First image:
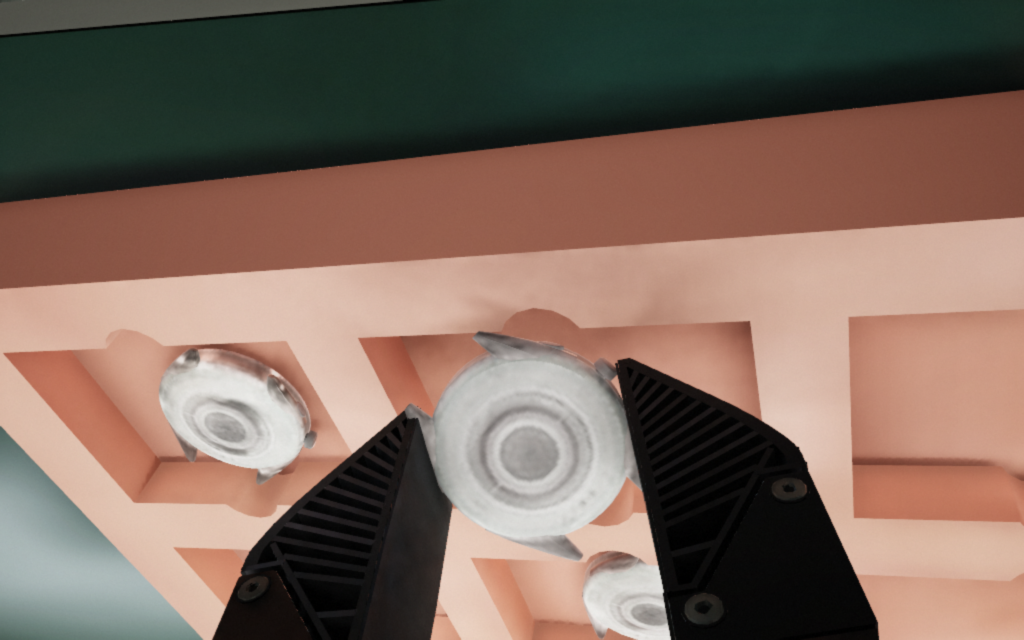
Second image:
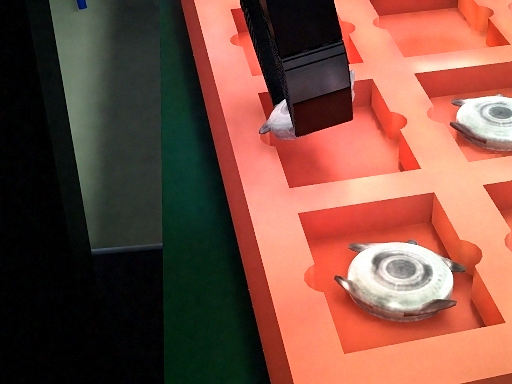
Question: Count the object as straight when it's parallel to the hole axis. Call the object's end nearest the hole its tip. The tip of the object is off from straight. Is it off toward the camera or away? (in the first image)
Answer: away
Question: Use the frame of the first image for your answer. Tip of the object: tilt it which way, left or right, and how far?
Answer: 4° to the right
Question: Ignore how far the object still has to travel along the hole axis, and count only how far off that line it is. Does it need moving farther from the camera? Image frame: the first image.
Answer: Yes.
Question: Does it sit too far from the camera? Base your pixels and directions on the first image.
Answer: No.
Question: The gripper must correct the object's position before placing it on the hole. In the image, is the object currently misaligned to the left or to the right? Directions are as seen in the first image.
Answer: To the left
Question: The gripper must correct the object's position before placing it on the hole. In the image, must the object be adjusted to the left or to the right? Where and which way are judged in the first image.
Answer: To the right
